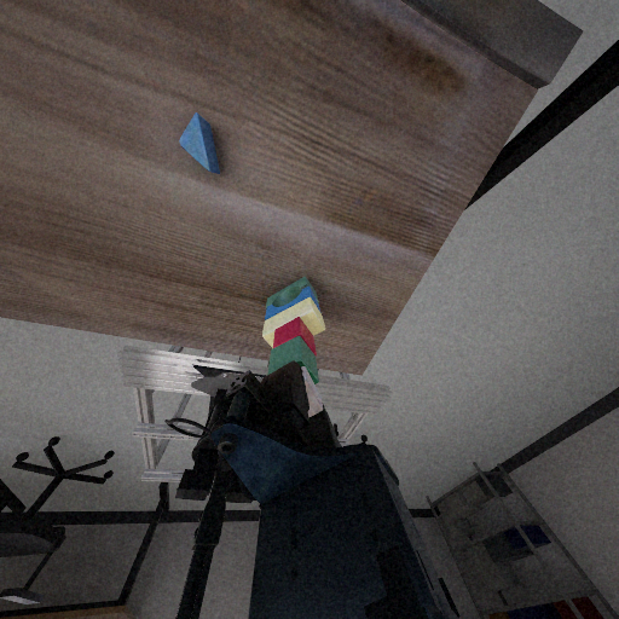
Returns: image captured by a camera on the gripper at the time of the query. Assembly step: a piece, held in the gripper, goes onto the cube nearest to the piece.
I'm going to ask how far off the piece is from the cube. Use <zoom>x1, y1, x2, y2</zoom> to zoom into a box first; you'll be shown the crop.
<zoom>220, 320, 350, 450</zoom>
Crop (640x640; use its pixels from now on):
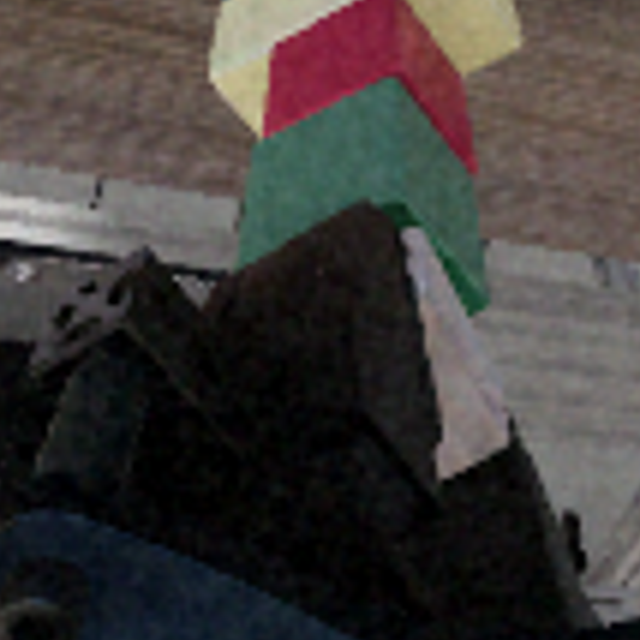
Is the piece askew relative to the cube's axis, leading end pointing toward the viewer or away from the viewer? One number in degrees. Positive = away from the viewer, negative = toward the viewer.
14
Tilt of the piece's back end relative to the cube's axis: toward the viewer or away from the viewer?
toward
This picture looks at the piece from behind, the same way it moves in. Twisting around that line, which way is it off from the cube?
Clockwise.
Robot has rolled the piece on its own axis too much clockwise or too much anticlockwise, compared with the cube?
clockwise
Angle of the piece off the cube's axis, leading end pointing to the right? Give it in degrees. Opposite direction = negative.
0
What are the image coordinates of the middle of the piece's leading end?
(365, 341)
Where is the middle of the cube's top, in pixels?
(366, 293)
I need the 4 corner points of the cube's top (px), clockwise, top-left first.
(227, 276), (402, 194), (496, 309), (334, 381)
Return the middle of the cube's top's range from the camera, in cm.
16.0 cm
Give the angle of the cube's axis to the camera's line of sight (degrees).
50°
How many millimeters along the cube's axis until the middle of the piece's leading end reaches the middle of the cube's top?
8.4 mm
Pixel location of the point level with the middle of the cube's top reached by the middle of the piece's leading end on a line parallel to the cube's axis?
(364, 294)
